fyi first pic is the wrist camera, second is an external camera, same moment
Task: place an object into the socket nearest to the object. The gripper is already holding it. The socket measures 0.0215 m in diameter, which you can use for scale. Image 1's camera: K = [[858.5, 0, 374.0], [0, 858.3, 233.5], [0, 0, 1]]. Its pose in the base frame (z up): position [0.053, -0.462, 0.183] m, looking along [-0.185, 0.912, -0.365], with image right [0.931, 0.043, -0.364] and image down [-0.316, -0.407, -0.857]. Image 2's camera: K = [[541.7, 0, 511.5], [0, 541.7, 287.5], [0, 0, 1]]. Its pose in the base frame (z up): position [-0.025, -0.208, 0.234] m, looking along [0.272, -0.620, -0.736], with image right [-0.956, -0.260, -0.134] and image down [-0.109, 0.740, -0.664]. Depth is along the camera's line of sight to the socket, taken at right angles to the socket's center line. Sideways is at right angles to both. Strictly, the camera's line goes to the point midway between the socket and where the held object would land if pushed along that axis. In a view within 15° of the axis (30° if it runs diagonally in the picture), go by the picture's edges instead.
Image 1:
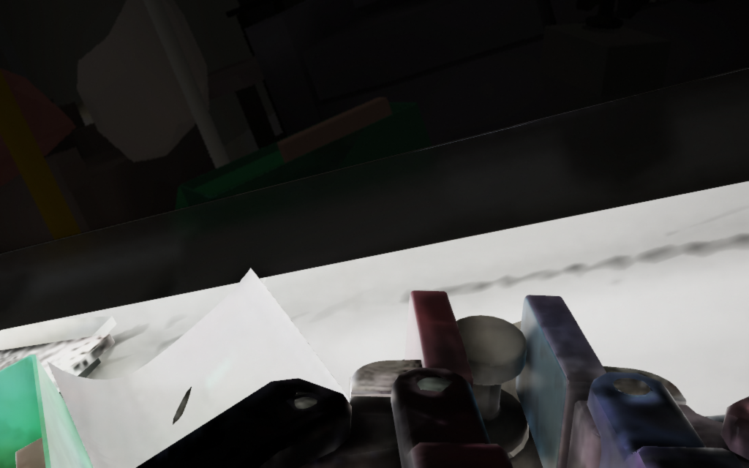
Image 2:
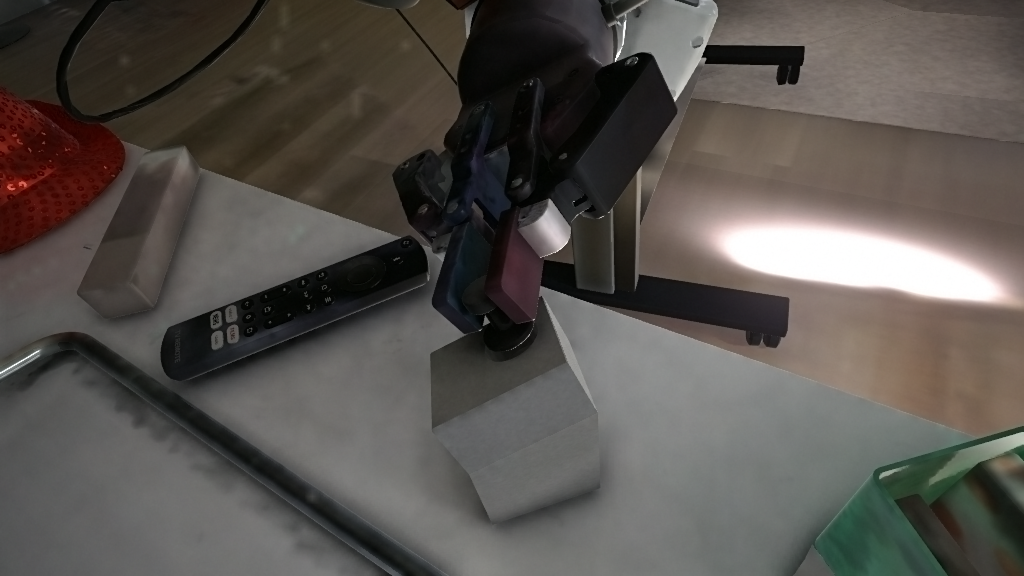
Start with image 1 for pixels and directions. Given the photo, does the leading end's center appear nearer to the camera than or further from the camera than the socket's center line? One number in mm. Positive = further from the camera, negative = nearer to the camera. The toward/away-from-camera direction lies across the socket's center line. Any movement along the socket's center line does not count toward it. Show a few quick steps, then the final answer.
Image 1: leading end at x=477, y=425, socket at x=475, y=425
Image 2: leading end at x=510, y=332, socket at x=511, y=339
Let g be the gap along the axis, d the offset away from image 1's camera, and s the offset to the right in image 1
s ≈ 0.2 mm
In image 1 it looks 0.0 mm out along the axis: 0.73 g + 0.68 d = 0.0
In image 2 it looks 2.1 mm out along the axis: 0.82 g - 0.38 d + 0.42 s = 2.1
Solving: g = 1.6 mm, d = -1.8 mm
So: -1.8
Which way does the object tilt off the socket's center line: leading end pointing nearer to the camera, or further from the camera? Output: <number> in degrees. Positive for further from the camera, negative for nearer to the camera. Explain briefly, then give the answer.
If it were straight, the object would be seen about 47° from end-on
It's seen about 48° from end-on
Its rear end leans 48 - 47 = 1° further from the camera, so its leading end points nearer to the camera
So: -1
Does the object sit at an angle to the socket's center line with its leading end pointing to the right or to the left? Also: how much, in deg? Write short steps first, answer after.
Leading end at x=477, y=425
20 mm back along its center line: x=484, y=346
If it were straight, that would be at x=484, y=347
The difference has a component of 0.1 px to the left
At about 5.29 px/mm, that's 0.1 / 5.29 = 0.0 mm
Its rear end leans asin(0.0 / 20) = 0° that way
So: 0 degrees
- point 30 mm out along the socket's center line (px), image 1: x=487, y=306
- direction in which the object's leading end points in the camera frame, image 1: [-0.01, 0.86, 0.50]
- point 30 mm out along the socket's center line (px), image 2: x=470, y=277
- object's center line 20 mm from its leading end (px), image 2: x=483, y=292
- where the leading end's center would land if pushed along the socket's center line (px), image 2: x=512, y=335
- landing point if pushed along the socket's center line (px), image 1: x=476, y=431
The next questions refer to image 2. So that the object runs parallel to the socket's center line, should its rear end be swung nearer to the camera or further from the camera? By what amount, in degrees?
further, 1 degree
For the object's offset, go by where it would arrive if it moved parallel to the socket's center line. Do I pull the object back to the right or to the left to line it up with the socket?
left
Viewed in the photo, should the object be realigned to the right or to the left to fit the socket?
Left
